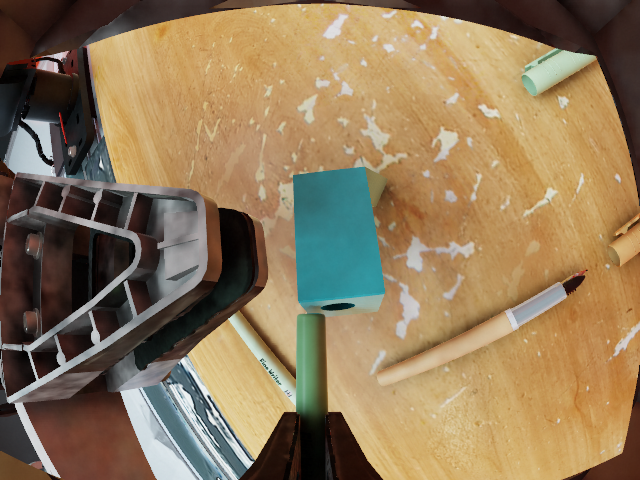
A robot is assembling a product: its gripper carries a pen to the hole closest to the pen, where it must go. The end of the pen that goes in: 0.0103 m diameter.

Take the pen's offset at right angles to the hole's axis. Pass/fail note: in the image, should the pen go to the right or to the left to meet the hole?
To the right
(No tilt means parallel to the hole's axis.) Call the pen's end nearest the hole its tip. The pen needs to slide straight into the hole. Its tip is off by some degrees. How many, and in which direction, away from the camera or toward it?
9 degrees, toward the camera.
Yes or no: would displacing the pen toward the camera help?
No
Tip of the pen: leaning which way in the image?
Right
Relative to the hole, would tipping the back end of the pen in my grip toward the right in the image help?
Yes
